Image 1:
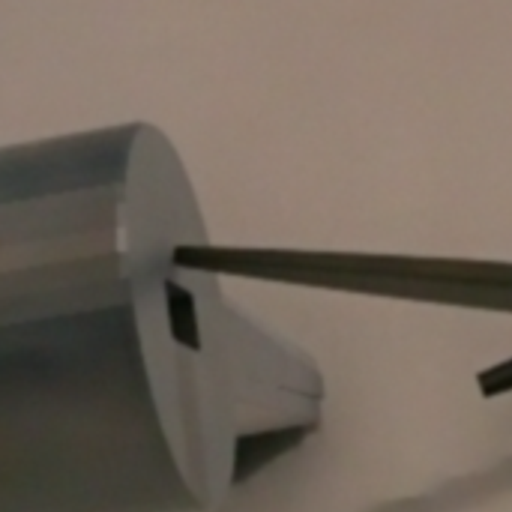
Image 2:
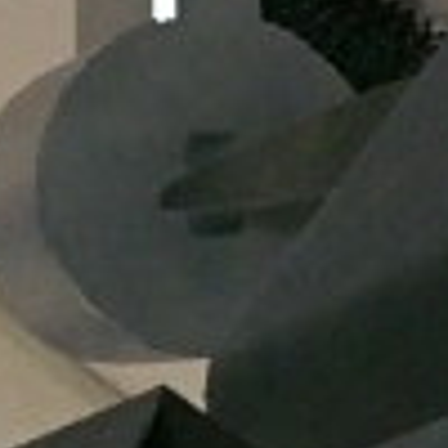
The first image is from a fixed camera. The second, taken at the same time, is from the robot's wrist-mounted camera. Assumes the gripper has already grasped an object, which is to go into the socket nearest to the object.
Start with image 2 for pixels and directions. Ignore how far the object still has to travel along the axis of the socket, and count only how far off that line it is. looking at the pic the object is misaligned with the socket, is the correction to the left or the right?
to the right

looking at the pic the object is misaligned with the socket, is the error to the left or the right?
to the left

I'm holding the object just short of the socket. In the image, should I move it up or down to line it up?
up

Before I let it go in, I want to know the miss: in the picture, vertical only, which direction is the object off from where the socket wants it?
Down

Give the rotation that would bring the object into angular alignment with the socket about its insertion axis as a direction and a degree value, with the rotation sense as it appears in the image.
anticlockwise 13.0 deg

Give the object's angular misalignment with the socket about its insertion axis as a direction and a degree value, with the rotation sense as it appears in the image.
clockwise 13.0 deg

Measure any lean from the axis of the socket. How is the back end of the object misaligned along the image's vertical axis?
Tilted up

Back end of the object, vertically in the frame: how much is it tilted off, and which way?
5.1°, up
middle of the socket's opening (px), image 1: [182, 315]
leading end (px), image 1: [174, 255]
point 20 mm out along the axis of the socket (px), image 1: [436, 270]
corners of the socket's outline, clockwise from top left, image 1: [163, 276], [193, 292], [201, 353], [171, 339]
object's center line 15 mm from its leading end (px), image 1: [367, 274]
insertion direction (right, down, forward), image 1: [-0.98, 0.18, 0.10]
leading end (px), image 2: [164, 200]
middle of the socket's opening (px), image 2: [213, 183]
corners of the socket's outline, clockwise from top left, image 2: [184, 132], [239, 131], [243, 235], [188, 237]
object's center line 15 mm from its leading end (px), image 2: [249, 175]
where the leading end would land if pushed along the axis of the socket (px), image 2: [163, 200]
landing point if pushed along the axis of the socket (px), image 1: [170, 256]
